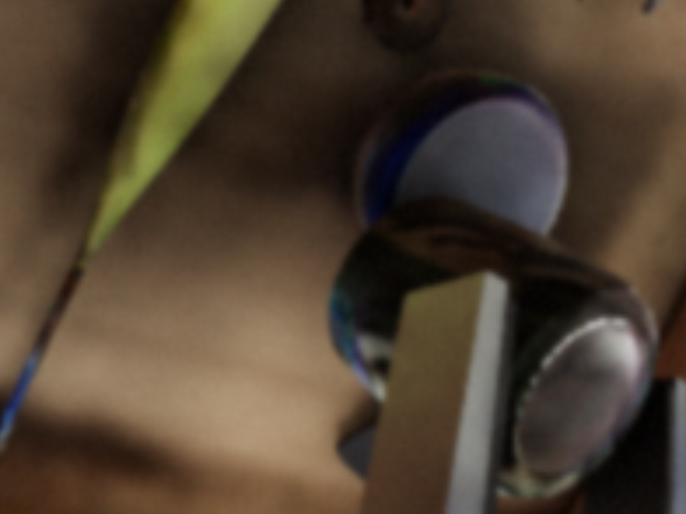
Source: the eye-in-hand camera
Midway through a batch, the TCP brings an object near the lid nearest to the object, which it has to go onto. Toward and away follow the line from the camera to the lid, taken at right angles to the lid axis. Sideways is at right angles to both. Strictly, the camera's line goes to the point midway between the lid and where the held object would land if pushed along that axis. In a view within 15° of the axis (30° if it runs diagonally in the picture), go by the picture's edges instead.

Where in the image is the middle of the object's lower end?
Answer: [410, 286]

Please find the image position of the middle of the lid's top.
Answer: [482, 191]

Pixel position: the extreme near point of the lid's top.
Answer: [408, 129]

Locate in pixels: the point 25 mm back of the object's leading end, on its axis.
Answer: [485, 330]

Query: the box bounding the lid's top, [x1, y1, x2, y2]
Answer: [382, 84, 570, 292]

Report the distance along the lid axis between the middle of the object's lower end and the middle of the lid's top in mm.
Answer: 4.4 mm

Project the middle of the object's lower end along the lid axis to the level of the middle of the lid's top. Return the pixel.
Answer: [399, 277]

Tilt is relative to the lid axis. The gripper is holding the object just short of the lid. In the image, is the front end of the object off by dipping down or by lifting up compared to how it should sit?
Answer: down

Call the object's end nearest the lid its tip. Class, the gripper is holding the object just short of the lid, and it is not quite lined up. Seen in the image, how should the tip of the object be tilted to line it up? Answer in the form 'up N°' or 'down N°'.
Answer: up 7°

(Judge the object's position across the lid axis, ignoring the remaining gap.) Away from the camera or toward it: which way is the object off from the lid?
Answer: toward

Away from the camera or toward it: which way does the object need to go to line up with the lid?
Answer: away
